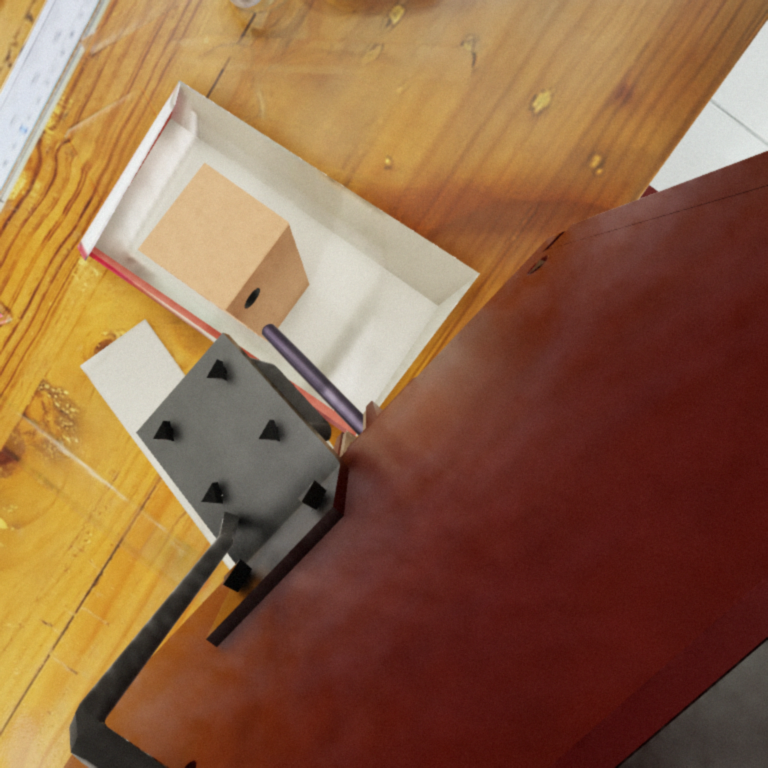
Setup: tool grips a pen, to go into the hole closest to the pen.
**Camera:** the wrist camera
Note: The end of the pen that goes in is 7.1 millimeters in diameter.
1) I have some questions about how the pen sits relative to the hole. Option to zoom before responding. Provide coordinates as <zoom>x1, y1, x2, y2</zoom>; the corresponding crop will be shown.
<zoom>210, 260, 340, 390</zoom>
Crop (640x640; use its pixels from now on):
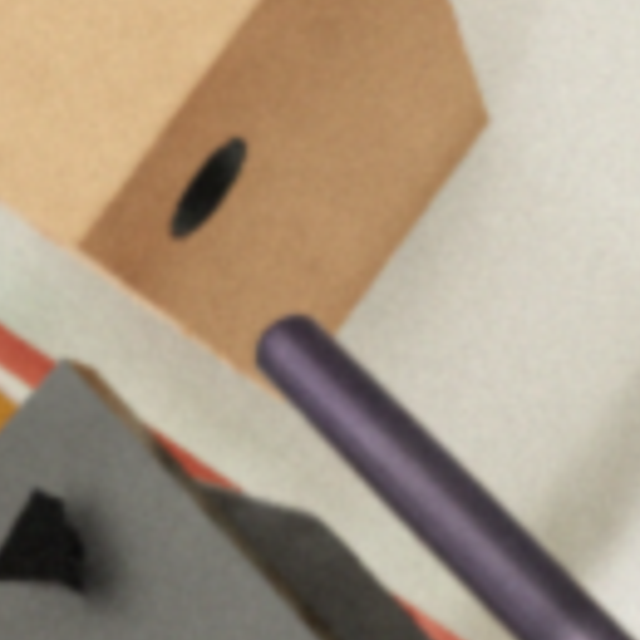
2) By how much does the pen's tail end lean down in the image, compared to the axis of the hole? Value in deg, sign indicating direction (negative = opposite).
10
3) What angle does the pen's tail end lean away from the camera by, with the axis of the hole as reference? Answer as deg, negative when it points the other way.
-14
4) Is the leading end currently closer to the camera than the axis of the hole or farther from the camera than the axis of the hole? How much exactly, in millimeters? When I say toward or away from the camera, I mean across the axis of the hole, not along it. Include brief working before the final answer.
Leading end at [278, 335], hole at [208, 188]
Gap along the axis ≈ 11.9 mm
Pushed straight in, it lands at [162, 254]
Its miss has a component of 0.3 px farther from the camera
Scale that way ≈ 3.71 px/mm
Offset = 0.3 / 3.71 = 0.1 mm
So: 0.1 mm farther
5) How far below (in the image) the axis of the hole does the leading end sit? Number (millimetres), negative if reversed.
6.8
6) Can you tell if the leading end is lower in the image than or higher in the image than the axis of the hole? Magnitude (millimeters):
6.8 mm lower
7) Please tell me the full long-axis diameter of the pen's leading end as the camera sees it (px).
77
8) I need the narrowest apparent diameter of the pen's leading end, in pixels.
37
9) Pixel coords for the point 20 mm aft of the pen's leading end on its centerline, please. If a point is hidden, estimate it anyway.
[433, 495]
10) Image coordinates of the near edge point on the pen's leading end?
[263, 324]
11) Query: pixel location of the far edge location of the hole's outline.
[221, 199]
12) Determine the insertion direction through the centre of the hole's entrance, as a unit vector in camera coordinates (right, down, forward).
[-0.82, -0.57, -0.04]
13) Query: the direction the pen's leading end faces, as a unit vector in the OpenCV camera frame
[-0.70, -0.69, 0.21]
